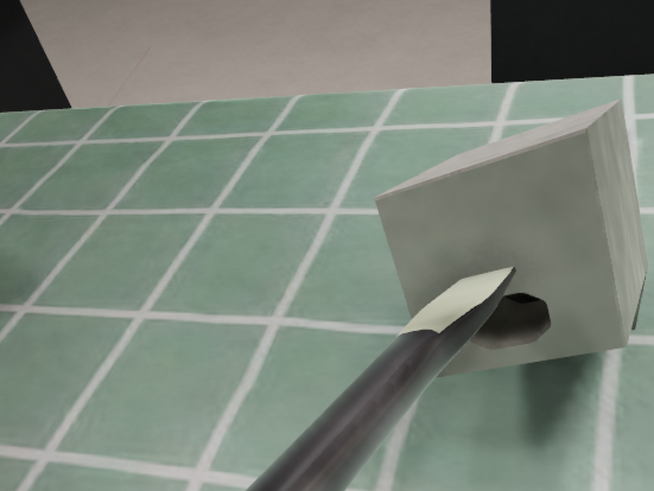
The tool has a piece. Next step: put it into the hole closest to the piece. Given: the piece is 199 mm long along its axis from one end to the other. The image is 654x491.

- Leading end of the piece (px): [487, 276]
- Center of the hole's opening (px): [506, 322]
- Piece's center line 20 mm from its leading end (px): [438, 331]
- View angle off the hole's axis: 24°
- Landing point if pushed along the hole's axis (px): [505, 255]
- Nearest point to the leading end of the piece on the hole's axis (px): [489, 346]

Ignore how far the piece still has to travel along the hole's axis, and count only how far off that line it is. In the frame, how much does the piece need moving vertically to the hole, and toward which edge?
10.0 mm, toward the bottom edge

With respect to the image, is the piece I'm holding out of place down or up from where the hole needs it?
up

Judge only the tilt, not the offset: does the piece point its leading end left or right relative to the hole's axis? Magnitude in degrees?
1° right

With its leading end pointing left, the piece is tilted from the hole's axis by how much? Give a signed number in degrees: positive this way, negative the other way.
-1

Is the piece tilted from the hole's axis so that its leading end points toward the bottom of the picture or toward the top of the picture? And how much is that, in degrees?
1° up
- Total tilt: 1°
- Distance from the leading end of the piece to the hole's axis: 10.1 mm
